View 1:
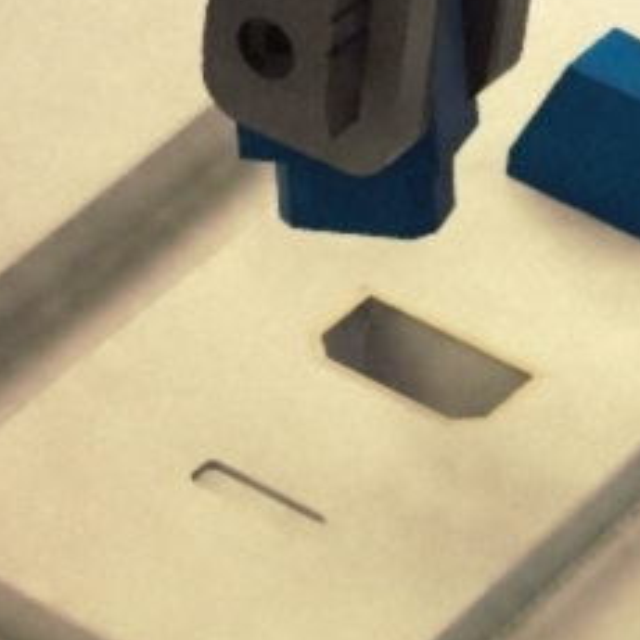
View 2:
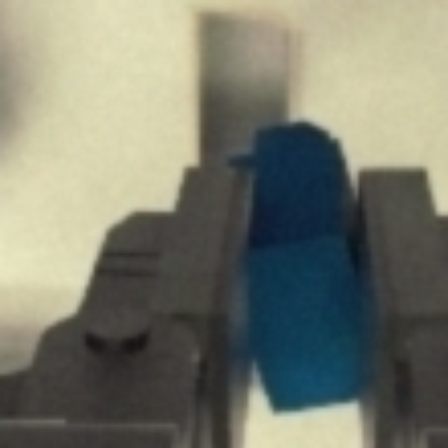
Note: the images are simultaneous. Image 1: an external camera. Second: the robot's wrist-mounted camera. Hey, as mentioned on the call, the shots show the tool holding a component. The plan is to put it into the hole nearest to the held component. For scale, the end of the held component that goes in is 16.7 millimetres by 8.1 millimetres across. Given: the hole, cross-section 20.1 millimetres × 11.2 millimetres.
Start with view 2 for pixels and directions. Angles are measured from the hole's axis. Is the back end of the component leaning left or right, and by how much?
Left, 5.3°

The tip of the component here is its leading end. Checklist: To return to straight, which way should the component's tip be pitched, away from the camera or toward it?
The tip should be pitched 13.0° away from the camera.

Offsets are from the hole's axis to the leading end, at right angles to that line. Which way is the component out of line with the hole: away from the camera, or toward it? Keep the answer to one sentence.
It is out of line away from the camera.

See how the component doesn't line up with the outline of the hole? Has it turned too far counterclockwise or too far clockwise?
counterclockwise

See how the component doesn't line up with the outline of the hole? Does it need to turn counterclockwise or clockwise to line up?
clockwise

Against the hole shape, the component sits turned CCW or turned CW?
CCW

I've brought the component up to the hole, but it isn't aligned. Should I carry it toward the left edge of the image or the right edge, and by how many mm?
The left edge, 5.7 mm

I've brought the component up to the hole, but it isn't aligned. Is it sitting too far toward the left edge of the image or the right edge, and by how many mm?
The right edge, 5.7 mm
